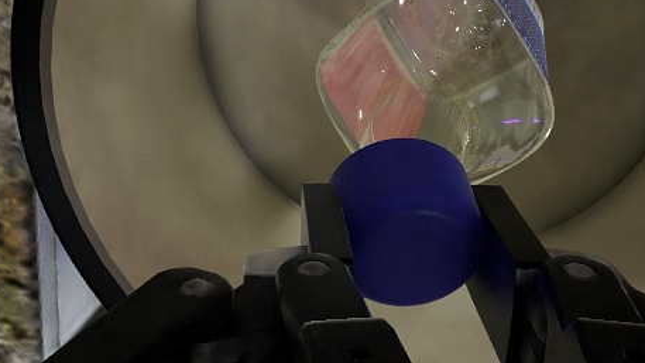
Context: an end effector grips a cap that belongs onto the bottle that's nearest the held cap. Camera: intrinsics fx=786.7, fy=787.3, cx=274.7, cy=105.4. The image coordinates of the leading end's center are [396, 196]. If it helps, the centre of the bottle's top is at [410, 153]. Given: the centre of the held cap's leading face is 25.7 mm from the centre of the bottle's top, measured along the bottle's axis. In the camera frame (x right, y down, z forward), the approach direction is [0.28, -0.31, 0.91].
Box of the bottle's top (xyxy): [359, 103, 463, 200]
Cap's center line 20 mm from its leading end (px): [412, 260]
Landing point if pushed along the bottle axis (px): [411, 152]
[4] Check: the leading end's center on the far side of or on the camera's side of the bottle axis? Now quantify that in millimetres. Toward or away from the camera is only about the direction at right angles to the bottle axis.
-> Camera's side, 0.2 mm
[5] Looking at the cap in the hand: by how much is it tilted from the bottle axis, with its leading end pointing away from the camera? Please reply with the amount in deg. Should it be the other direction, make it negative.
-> -9
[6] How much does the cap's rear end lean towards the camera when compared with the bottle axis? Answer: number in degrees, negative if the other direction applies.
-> -9
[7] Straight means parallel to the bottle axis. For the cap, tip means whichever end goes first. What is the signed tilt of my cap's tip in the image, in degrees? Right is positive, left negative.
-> -20°
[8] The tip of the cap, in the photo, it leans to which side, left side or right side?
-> left
